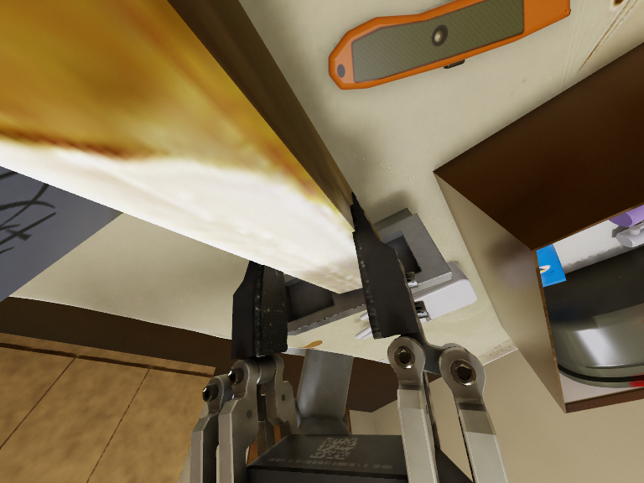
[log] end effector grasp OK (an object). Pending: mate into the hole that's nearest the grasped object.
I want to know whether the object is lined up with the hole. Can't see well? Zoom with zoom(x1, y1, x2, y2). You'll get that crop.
zoom(180, 80, 520, 420)
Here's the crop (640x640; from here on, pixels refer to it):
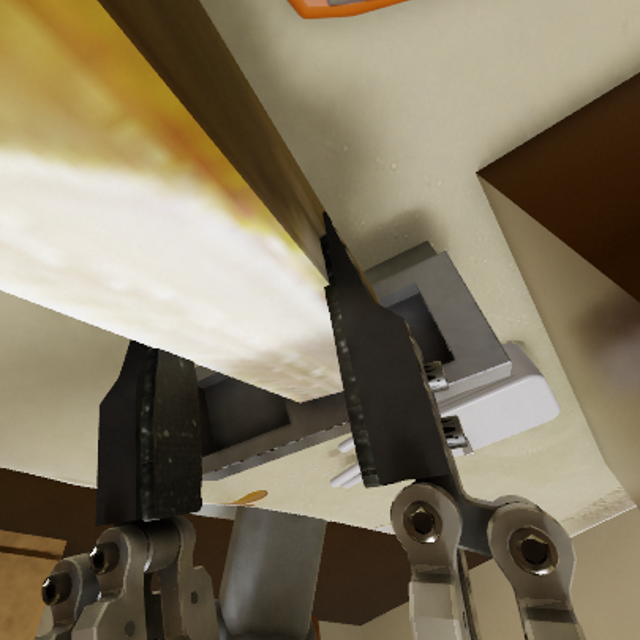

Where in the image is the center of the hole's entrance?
x=379, y=342

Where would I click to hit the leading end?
x=339, y=351

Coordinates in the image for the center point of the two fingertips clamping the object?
x=235, y=248

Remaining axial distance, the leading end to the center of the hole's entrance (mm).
3.8 mm

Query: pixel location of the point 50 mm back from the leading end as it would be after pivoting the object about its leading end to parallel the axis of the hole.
x=294, y=314

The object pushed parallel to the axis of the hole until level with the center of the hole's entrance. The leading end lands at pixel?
x=342, y=353

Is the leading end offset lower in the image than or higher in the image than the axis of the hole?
Lower

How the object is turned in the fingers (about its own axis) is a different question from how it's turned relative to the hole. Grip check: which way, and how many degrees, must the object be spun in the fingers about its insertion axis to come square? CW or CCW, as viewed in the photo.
CW 2°

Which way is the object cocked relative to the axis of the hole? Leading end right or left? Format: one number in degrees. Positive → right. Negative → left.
-1

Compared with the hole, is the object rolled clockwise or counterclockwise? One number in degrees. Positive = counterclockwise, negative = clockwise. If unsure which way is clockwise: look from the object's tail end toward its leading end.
-6

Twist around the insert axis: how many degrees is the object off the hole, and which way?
6°, clockwise

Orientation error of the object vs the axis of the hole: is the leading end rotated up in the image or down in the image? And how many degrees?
Up, 1°

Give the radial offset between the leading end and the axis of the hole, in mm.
17.3 mm
